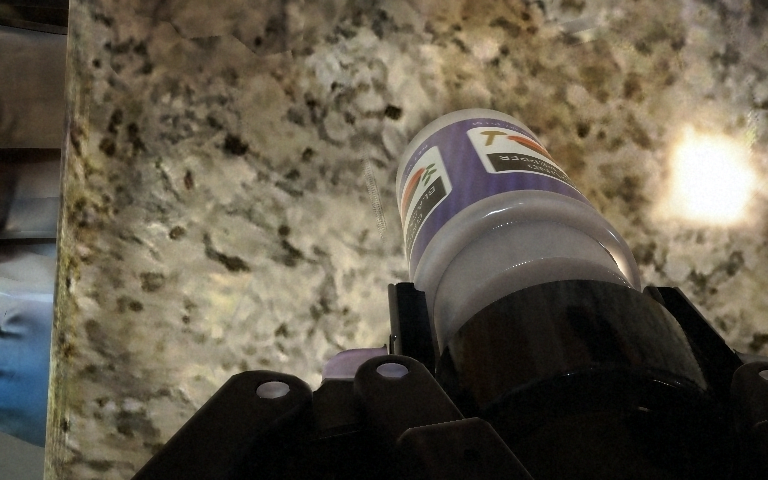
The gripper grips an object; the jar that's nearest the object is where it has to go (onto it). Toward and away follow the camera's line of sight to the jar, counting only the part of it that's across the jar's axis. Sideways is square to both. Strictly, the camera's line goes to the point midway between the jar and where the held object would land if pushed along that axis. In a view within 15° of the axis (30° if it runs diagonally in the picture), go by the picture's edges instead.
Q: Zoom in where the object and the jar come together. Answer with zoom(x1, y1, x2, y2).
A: zoom(308, 20, 768, 480)
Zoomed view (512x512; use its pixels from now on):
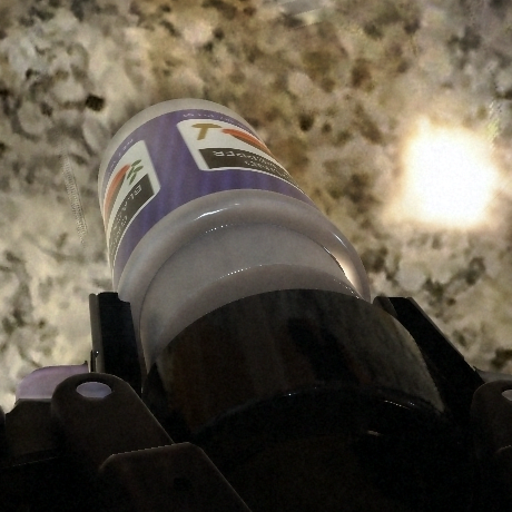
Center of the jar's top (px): (267, 373)
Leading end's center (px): (281, 403)
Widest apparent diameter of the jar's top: 239 px
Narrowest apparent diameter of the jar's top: 203 px
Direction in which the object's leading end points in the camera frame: [-0.01, -0.54, 0.84]
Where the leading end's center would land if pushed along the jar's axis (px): (272, 383)
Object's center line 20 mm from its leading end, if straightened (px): (316, 480)

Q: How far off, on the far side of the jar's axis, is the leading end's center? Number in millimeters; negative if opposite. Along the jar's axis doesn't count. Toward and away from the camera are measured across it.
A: 2.2

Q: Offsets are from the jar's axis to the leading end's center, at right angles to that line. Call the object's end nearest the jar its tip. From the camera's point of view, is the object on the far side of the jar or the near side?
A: The far side

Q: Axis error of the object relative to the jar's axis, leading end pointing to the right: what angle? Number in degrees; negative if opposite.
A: 5

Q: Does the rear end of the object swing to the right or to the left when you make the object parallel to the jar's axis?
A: Right

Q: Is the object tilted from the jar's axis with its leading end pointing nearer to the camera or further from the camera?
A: Nearer

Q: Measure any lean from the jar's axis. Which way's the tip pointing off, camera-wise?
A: Toward the camera.
